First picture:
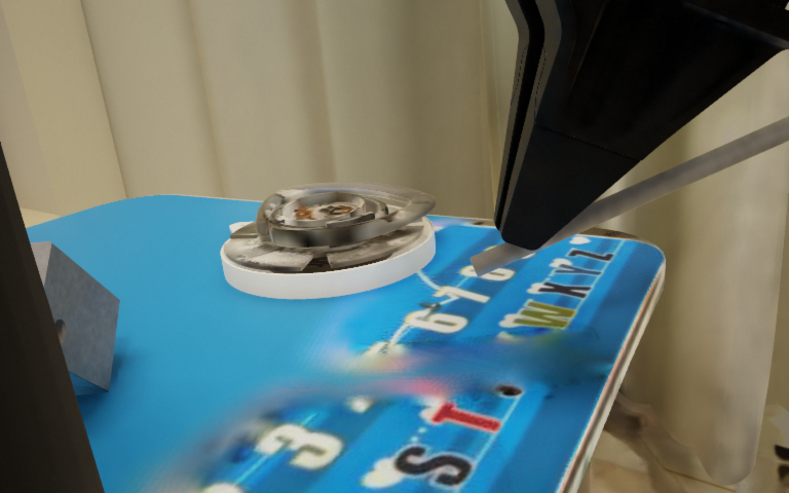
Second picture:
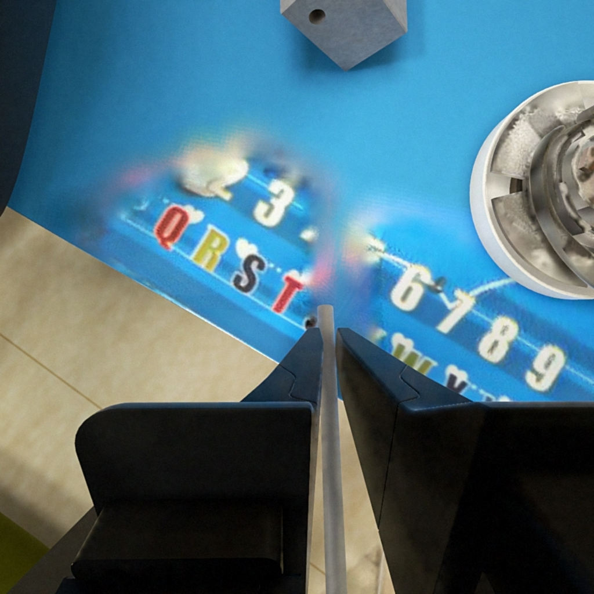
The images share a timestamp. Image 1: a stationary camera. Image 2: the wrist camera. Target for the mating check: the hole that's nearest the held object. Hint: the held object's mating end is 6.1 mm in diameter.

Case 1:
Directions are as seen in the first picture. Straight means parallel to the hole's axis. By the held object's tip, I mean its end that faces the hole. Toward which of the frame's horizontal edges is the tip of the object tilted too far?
Toward the bottom edge

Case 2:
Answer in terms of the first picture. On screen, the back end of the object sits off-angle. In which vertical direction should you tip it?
Down
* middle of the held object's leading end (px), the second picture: [325, 306]
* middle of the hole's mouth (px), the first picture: [60, 331]
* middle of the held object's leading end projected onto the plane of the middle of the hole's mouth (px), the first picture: [51, 306]

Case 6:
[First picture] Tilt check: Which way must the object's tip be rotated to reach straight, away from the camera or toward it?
The tip must be rotated 10° toward the camera.

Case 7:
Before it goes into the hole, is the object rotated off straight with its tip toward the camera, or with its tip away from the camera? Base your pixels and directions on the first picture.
It's rotated with its tip away from the camera.
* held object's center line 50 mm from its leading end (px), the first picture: [639, 193]
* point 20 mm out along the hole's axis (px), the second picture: [318, 63]
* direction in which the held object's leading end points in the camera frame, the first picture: [-0.90, 0.42, 0.13]
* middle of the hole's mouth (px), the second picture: [317, 16]
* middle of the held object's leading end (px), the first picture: [473, 267]
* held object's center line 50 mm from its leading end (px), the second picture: [331, 452]

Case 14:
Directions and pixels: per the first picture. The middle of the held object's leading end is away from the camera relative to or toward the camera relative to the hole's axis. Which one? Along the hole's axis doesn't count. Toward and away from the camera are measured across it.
toward
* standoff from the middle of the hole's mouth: 121.3 mm

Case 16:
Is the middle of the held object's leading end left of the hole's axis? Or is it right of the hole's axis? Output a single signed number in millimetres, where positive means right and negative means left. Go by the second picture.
0.0

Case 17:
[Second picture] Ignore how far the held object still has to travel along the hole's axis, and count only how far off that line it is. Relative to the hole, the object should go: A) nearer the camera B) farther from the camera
B

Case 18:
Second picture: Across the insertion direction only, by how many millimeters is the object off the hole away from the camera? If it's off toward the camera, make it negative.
-8.3 mm
